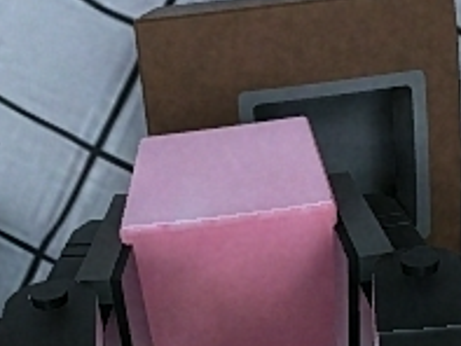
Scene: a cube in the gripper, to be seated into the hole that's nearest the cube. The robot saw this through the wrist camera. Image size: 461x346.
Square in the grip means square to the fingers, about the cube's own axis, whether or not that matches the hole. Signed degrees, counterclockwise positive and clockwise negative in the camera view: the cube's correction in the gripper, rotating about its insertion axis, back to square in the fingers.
-2°

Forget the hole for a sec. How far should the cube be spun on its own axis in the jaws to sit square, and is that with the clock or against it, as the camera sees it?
2 degrees with the clock

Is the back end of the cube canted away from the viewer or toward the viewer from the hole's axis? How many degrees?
11 deg away

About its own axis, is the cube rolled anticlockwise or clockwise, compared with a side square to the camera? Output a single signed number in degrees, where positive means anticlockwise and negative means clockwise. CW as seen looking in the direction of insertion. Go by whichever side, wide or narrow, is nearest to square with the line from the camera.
4
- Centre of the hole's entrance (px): (339, 170)
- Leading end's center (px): (233, 195)
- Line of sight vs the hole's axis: 21 deg
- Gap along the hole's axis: 6 mm
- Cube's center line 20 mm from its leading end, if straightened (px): (233, 234)
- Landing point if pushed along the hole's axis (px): (233, 185)
